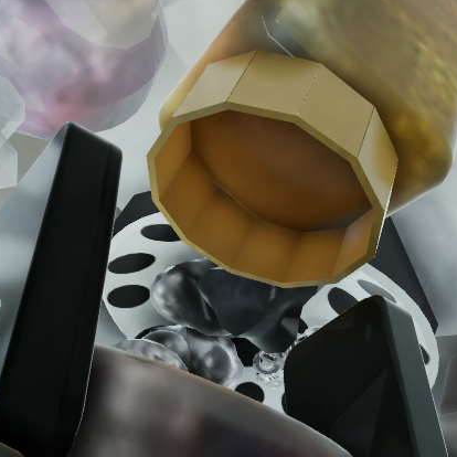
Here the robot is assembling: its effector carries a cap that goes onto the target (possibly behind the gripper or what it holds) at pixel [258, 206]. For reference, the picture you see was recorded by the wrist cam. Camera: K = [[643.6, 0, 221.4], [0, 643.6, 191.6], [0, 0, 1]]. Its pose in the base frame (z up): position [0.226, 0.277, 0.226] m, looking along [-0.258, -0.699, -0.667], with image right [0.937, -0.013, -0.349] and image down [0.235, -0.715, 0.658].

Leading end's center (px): [190, 404]
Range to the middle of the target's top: 10.1 cm
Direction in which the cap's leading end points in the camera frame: [0.32, -0.84, 0.44]
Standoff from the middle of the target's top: 34.2 mm
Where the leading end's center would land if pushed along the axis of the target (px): [273, 213]
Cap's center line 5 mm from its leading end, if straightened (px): [174, 442]
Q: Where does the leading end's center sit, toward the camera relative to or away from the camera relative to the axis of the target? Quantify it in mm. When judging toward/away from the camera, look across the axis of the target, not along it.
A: 0.0 mm
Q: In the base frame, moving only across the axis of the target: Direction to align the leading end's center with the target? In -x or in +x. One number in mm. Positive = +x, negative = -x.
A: -2.5
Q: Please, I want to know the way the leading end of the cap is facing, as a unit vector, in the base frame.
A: [-0.01, 0.28, -0.96]
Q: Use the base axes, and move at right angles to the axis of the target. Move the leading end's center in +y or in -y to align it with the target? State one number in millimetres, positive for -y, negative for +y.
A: -0.7
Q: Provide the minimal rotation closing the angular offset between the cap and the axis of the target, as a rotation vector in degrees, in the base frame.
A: [-16, 0, 0]
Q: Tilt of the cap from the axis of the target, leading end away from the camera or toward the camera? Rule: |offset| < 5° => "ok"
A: Toward
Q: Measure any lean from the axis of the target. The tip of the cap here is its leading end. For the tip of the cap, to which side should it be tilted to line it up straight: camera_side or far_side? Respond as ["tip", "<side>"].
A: ["tip", "far_side"]
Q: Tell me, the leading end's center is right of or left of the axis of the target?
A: Right
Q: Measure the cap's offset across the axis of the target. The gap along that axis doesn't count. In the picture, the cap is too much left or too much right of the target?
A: Too much right
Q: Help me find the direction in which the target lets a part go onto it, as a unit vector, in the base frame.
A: [0.00, 0.00, -1.00]
